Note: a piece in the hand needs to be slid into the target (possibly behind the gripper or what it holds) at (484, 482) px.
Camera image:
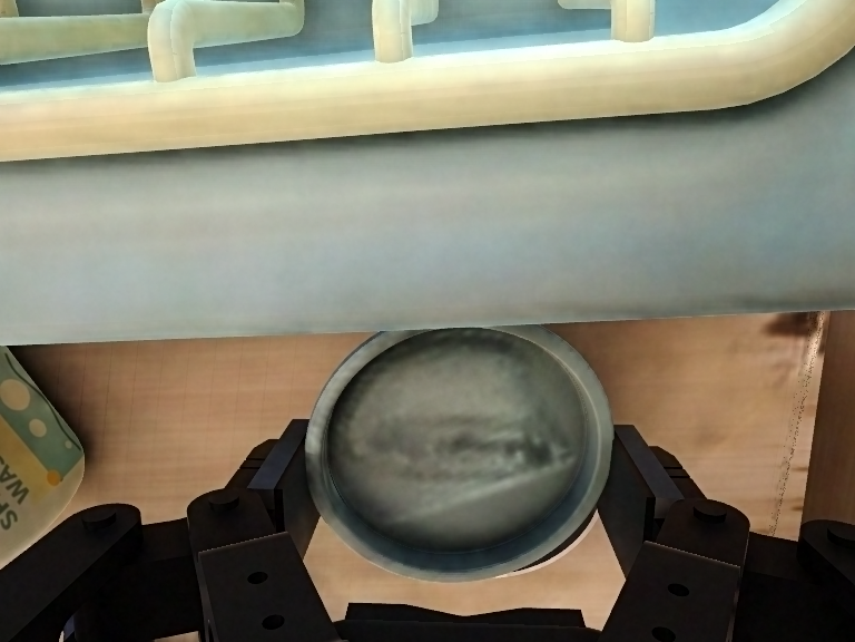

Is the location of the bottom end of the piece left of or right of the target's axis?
left
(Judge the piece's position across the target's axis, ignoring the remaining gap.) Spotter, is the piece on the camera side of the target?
Yes
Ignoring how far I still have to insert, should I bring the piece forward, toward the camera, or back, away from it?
I should bring it back.
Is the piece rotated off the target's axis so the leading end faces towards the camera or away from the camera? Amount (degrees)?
away, 1 degree
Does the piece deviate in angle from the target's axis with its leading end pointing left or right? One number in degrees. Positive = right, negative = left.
-7
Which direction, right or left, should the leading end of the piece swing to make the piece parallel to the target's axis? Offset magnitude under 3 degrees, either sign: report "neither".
right
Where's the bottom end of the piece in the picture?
(457, 438)
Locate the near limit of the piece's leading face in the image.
(455, 318)
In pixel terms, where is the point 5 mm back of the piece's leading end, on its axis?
(459, 450)
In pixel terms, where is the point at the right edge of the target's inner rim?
(604, 484)
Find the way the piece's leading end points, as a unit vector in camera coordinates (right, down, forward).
[-0.07, -0.34, 0.94]
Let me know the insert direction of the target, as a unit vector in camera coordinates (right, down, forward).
[0.06, -0.36, 0.93]
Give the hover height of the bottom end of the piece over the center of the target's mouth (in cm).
1.38 cm
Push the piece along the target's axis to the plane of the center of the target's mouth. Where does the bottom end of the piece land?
(458, 408)
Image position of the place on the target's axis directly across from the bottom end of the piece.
(485, 517)
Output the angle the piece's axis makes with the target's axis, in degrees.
8 degrees
